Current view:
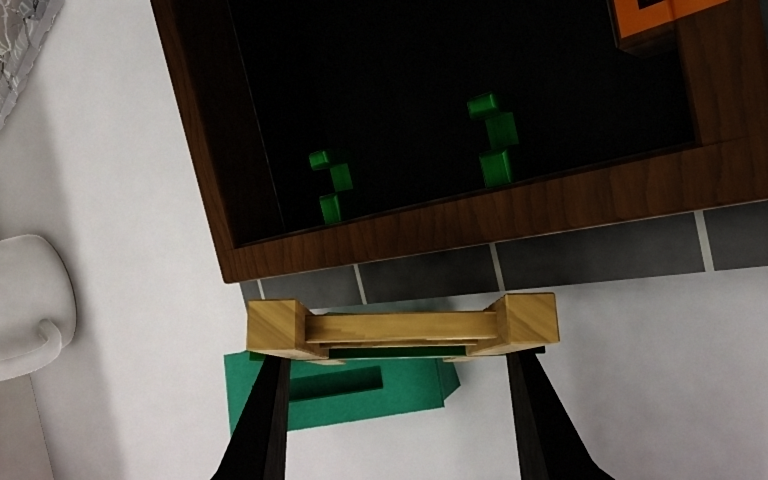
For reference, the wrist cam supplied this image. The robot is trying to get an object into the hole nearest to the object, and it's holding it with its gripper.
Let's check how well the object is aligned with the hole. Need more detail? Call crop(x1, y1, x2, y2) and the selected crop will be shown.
crop(240, 70, 650, 480)
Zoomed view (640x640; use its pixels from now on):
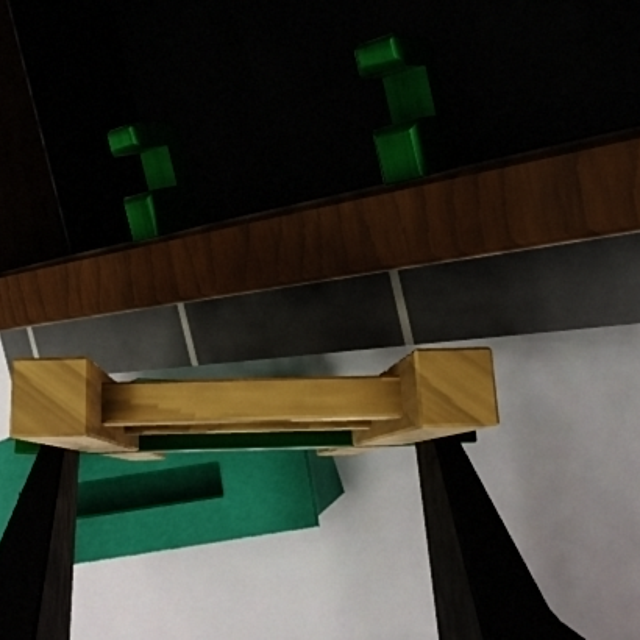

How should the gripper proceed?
Tilt the object's tail end 3° toward the bottom of the picture, pivoting on its leading end. Turn it 7° anticlockwise, as seen from its tail end. Shift the object 26 mm to the left and 12 mm toward the bottom of the picture. Then guide it straight in.
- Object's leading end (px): (240,438)
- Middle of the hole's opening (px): (121,494)
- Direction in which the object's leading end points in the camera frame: [0.01, 0.25, 0.97]
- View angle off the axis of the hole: 8°

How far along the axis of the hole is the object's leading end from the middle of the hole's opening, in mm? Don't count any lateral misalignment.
Can't tell exactly from nearly end-on: probably 18 to 37 mm. A look from the side would settle it.
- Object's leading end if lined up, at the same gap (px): (106,501)
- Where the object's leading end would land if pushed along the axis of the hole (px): (239,438)
